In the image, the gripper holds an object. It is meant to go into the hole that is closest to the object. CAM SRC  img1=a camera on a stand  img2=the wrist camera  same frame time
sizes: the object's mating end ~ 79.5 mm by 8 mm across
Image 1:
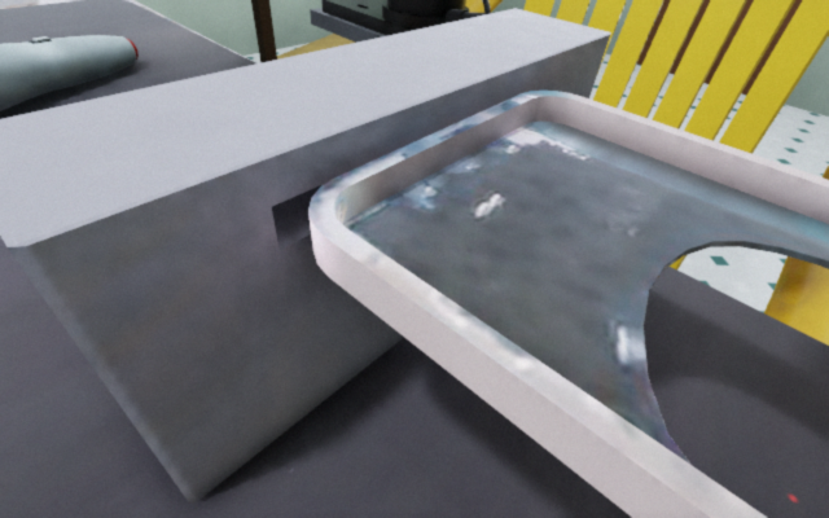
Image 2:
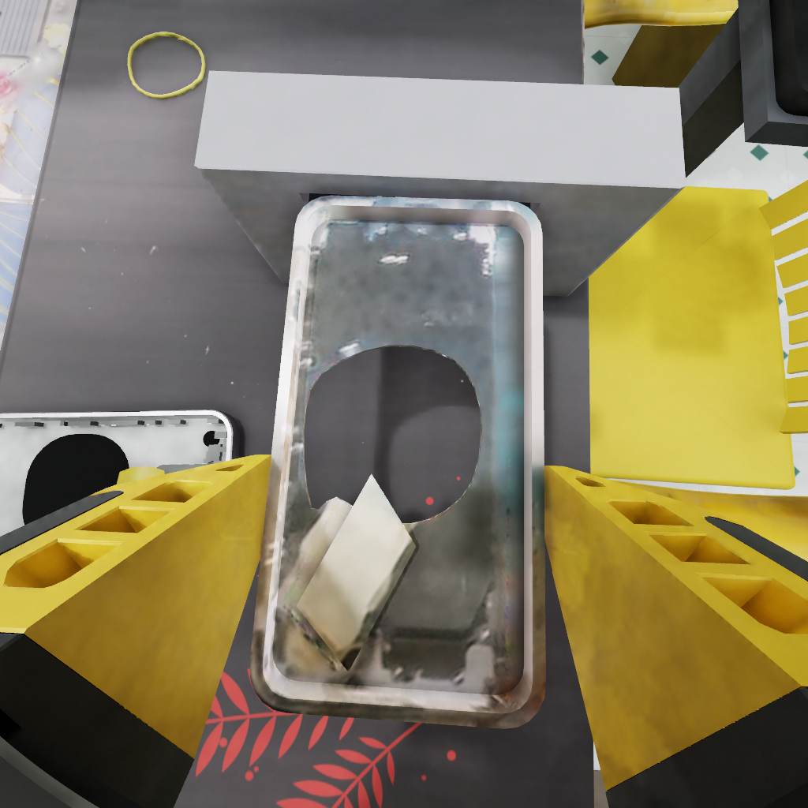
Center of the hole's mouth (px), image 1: (435, 153)
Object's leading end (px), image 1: (442, 146)
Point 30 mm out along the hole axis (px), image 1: (558, 214)
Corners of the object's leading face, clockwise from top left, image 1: (309, 189), (531, 88), (524, 119), (313, 228)
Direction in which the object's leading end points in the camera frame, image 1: [-0.73, -0.49, 0.48]
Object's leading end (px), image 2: (418, 207)
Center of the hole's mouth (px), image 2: (418, 207)
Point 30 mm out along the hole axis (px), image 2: (414, 289)
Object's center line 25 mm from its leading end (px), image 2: (415, 276)
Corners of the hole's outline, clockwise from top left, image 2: (299, 192), (540, 203), (530, 221), (307, 212)
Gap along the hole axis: 2 mm
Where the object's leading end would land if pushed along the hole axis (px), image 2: (418, 202)
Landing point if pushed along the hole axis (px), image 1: (436, 143)
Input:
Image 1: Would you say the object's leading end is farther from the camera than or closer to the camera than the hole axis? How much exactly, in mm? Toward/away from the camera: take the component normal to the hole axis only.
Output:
1 mm closer
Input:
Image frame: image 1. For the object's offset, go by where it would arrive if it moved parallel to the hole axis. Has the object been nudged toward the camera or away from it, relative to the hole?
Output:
Toward it
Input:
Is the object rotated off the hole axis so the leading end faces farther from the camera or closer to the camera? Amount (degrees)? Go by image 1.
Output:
0°
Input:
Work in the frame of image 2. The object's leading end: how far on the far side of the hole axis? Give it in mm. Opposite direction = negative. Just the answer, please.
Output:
-2
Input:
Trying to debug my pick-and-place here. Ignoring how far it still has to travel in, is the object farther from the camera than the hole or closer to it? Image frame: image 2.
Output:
Closer
